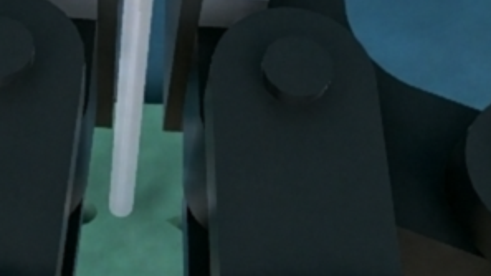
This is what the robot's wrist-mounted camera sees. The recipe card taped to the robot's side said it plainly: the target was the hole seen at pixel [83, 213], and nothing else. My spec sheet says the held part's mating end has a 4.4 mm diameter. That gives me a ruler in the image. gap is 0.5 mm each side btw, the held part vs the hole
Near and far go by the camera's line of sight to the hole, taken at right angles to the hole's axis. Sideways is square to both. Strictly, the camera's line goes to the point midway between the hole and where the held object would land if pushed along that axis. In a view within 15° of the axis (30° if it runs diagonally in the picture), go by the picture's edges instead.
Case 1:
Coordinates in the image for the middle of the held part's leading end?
[120, 208]
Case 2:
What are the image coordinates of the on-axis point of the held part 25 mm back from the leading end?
[126, 135]
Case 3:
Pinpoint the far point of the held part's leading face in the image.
[117, 198]
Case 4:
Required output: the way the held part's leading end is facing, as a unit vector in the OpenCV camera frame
[-0.09, 0.53, 0.84]
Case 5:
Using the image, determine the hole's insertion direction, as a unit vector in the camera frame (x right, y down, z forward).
[0.17, 0.63, 0.75]
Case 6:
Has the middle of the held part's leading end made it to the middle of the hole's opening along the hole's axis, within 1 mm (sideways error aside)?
No
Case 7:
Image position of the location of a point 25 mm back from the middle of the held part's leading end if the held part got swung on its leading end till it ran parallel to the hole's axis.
[87, 120]
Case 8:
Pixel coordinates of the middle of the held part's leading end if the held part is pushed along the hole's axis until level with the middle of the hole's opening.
[125, 219]
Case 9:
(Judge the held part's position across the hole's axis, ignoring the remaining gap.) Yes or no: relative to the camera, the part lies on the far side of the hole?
No
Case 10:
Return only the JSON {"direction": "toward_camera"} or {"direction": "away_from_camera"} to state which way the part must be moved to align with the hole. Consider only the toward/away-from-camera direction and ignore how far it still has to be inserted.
{"direction": "away_from_camera"}
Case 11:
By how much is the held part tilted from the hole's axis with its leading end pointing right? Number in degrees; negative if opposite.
-11
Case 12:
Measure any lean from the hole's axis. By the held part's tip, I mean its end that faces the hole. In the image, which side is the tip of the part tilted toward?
Left
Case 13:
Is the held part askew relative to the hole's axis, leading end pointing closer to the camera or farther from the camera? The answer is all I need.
Farther
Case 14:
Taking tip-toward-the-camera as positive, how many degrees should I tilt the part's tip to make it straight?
13 degrees
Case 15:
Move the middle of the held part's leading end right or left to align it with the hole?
Left
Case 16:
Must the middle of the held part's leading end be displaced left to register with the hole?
Yes
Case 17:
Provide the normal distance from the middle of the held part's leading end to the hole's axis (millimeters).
9
